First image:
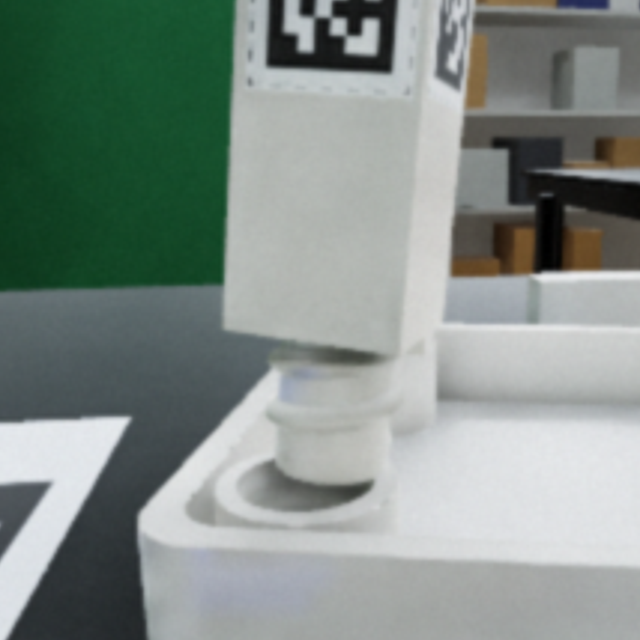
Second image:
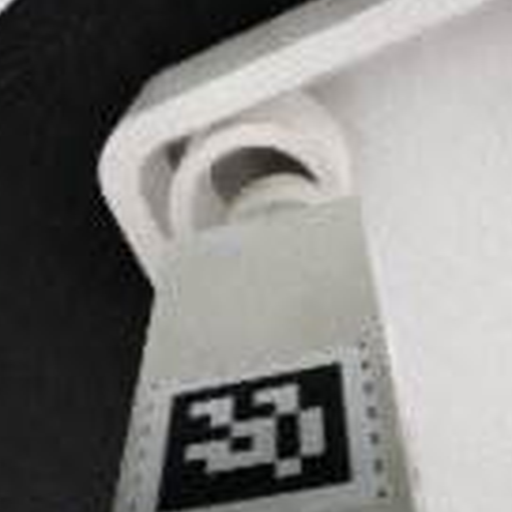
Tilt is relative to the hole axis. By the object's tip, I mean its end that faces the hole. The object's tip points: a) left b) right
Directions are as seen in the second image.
a
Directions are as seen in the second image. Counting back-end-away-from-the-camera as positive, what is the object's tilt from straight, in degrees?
3 degrees
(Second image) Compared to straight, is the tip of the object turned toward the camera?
Yes
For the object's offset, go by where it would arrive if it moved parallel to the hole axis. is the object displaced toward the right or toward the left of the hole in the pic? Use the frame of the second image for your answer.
toward the right
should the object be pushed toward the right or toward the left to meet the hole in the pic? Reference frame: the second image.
toward the left
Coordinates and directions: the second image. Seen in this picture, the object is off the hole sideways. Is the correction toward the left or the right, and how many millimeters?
Toward the left, 5.1 mm
